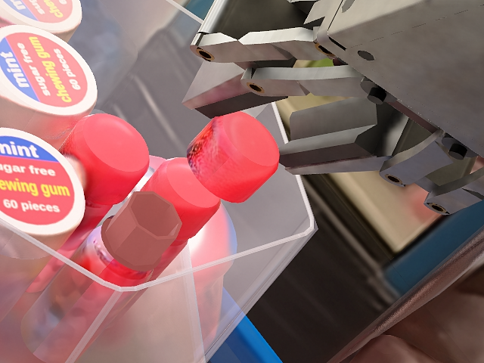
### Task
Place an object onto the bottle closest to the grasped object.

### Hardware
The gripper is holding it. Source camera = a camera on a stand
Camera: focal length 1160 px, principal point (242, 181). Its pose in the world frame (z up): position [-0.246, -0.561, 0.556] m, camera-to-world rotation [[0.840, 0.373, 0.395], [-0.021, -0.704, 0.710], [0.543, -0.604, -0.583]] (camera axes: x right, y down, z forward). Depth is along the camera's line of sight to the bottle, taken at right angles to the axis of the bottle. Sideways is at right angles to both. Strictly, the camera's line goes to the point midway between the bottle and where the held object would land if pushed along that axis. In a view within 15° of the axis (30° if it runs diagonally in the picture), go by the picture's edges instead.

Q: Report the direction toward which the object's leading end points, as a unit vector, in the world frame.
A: [-0.07, -0.03, -1.00]
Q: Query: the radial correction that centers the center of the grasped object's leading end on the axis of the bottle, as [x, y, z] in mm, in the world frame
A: [-7.9, 0.5, 0.0]
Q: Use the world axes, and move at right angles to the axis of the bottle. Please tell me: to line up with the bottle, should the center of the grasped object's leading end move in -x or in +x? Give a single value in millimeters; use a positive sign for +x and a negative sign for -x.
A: -8
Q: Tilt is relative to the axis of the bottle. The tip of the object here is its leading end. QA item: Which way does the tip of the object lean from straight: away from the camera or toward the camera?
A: The tip leans 4° toward the camera.
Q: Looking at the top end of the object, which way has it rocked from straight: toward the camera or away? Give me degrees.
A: Away from the camera, 4°
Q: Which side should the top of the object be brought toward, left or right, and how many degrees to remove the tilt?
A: Left, 3°
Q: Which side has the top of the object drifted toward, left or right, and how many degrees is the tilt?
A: Right, 3°
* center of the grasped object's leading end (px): (218, 171)
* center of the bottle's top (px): (155, 214)
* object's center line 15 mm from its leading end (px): (243, 145)
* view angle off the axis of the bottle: 50°
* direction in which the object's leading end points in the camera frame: [-0.60, 0.60, 0.53]
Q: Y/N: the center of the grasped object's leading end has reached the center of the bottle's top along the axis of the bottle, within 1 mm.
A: no
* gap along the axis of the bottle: 32 mm
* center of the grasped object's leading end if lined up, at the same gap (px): (199, 162)
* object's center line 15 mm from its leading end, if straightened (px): (241, 145)
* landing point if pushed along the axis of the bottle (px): (173, 223)
